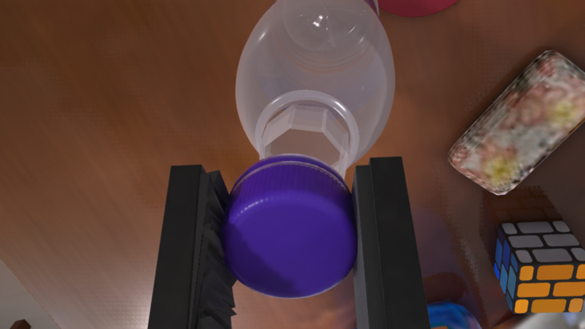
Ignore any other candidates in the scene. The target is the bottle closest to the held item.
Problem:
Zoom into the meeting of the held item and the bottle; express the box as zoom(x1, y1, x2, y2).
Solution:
zoom(170, 119, 380, 329)
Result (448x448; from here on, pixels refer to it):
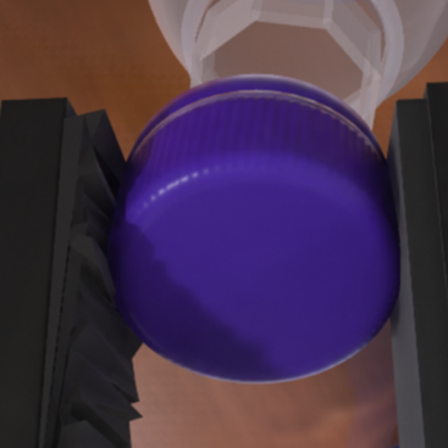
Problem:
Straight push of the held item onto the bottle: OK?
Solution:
Not yet. Tilt the held item's tail end 5 degrees to the left, pivoting on its leading end. Move the held item 1 mm to the right and 4 mm toward the viewer. Then guide it straight on.
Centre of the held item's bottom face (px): [256, 187]
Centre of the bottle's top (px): [282, 98]
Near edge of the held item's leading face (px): [275, 73]
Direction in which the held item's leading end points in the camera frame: [0.00, -0.50, 0.87]
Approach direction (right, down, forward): [0.10, -0.49, 0.87]
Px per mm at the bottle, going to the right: 8.1
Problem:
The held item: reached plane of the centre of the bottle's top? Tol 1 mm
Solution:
No
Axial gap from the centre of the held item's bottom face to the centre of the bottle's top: 14 mm
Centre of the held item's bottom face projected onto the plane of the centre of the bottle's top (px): [268, 123]
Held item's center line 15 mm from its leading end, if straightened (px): [242, 272]
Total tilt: 5 degrees
